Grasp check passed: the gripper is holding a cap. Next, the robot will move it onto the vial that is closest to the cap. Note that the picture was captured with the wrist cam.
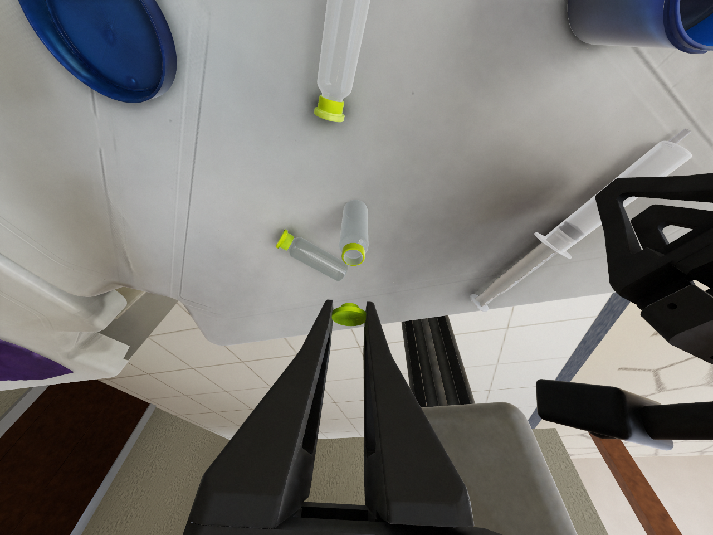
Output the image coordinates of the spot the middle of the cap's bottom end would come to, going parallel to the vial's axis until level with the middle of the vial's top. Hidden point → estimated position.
(352, 261)

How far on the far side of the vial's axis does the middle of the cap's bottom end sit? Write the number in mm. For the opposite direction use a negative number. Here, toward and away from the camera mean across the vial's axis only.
2.8

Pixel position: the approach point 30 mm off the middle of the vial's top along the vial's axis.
(350, 294)

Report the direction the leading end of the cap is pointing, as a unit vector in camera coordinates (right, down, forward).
[0.04, -0.80, 0.60]

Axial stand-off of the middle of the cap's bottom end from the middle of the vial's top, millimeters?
35.9 mm

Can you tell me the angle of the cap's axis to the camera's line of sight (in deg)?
62.4 deg

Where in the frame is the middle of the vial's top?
(353, 257)

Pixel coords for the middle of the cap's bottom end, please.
(349, 307)

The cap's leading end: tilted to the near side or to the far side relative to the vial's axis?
Near side

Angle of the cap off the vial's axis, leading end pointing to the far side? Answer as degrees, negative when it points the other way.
-11.1

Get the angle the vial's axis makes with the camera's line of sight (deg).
39.8 deg
